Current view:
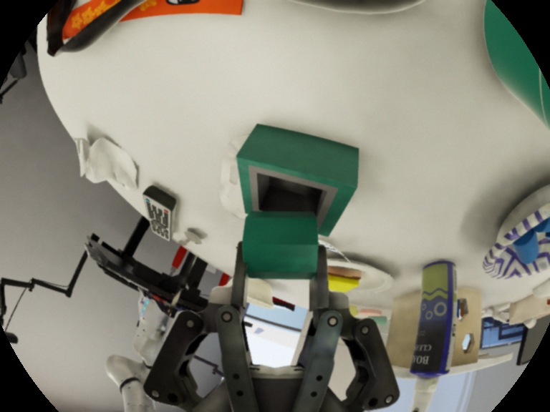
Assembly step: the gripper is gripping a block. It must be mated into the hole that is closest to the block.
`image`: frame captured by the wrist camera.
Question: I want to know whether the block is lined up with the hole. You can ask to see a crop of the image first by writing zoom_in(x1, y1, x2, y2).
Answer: zoom_in(210, 150, 370, 310)
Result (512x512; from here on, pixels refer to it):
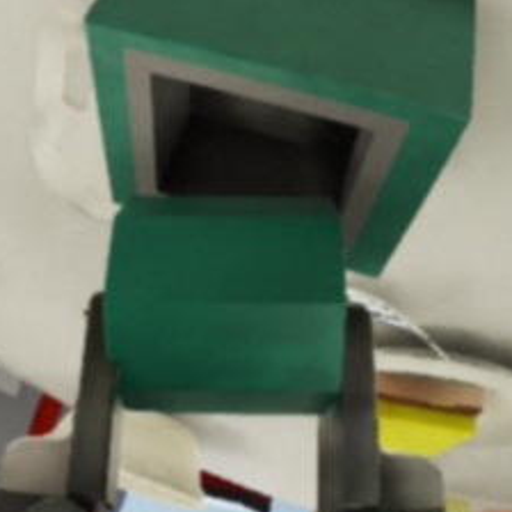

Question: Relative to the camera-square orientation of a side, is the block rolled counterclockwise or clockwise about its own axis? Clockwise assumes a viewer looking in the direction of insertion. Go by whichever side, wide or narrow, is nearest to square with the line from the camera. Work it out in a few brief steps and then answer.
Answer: Across its leading end, its midline runs from (136, 216) to (327, 218)
Square to the camera, that would run from (135, 214) to (327, 220)
So it's rolled about 2° counterclockwise
Answer: counterclockwise

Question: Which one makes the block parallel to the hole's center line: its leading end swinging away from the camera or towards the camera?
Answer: towards

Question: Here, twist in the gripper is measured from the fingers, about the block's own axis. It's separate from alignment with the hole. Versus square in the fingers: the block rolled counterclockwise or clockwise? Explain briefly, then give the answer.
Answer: Across its leading end, its midline runs from (136, 216) to (327, 218)
Square in the fingers, that would run from (135, 211) to (325, 224)
So it's rolled about 7° counterclockwise
Answer: counterclockwise

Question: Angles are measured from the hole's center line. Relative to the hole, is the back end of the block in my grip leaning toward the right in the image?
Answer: Yes

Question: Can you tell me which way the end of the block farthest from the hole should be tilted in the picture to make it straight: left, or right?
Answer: Left

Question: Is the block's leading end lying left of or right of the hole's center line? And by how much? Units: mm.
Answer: left, 0.5 mm

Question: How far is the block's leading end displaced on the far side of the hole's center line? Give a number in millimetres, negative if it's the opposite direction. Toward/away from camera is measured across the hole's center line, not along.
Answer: 11.9

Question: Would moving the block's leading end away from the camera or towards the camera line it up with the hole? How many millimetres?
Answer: towards, 11.9 mm

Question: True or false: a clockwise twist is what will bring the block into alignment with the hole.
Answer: True

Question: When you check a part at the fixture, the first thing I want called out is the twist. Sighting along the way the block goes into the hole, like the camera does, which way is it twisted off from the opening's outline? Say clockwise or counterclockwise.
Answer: counterclockwise

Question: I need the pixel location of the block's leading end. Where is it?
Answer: (231, 218)

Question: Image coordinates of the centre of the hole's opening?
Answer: (251, 165)

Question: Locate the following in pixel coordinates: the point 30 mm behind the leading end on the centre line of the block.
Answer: (226, 356)

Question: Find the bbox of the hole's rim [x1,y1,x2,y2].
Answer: [150, 72, 375, 240]

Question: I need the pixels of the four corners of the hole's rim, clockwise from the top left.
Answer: (150, 72), (375, 131), (331, 240), (156, 191)

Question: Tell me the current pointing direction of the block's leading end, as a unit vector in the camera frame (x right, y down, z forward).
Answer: [0.05, -0.83, 0.56]

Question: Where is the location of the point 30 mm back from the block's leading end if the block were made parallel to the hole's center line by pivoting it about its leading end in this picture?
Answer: (186, 350)

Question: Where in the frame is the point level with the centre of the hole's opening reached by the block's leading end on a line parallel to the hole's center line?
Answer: (238, 195)

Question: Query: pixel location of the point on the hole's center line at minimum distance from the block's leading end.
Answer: (243, 189)
